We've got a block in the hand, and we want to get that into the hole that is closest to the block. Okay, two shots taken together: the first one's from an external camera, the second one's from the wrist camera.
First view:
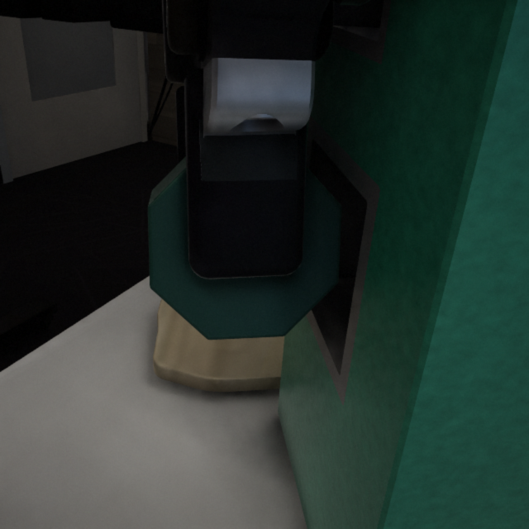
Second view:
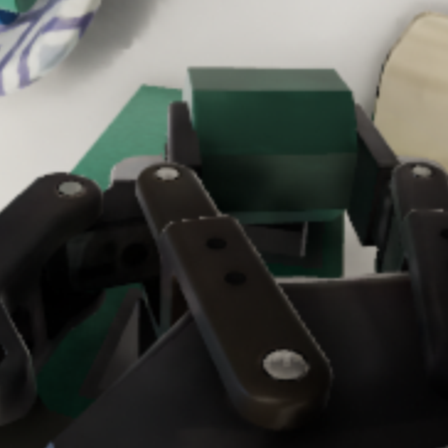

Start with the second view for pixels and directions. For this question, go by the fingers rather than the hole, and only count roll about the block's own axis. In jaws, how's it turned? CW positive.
-2°
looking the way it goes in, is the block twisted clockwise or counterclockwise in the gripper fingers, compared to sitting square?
counterclockwise
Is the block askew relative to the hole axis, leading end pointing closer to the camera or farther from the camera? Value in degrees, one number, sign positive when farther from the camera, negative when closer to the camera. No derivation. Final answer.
1
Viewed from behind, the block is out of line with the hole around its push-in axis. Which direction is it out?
Counterclockwise
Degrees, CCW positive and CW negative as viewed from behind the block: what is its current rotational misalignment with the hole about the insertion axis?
17°
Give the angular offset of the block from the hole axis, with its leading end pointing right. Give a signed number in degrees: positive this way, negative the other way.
1
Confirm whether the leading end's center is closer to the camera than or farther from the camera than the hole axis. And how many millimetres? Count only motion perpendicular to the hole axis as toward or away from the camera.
closer, 2 mm
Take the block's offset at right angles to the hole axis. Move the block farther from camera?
Yes
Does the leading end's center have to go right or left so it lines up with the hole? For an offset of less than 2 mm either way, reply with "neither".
left
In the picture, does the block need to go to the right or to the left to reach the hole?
It needs to go to the left.
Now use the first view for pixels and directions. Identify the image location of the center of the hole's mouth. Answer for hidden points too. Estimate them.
x=325, y=249
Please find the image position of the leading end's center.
x=314, y=231
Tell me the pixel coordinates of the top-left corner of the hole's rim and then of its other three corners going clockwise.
x=312, y=137, x=367, y=202, x=339, y=376, x=298, y=278
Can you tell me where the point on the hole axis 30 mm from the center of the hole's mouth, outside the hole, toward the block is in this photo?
x=194, y=252
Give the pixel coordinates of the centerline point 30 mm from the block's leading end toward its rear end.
x=187, y=232
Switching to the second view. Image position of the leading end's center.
x=256, y=207
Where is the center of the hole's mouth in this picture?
x=234, y=204
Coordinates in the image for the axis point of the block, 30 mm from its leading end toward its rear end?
x=265, y=108
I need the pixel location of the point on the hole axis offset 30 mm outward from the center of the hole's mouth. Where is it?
x=243, y=106
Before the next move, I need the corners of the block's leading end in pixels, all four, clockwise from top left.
x=181, y=190, x=317, y=188, x=334, y=223, x=186, y=228
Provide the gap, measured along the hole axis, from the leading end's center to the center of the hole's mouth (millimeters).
1 mm
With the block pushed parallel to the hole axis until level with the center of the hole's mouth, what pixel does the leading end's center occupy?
x=255, y=211
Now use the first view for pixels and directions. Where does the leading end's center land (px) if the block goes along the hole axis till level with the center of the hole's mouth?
x=319, y=230
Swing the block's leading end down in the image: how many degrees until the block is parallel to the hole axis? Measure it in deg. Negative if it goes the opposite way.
0
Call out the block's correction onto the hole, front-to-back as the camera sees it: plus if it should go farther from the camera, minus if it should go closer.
-5 mm
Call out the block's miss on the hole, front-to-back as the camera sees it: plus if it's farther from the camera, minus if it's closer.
+5 mm
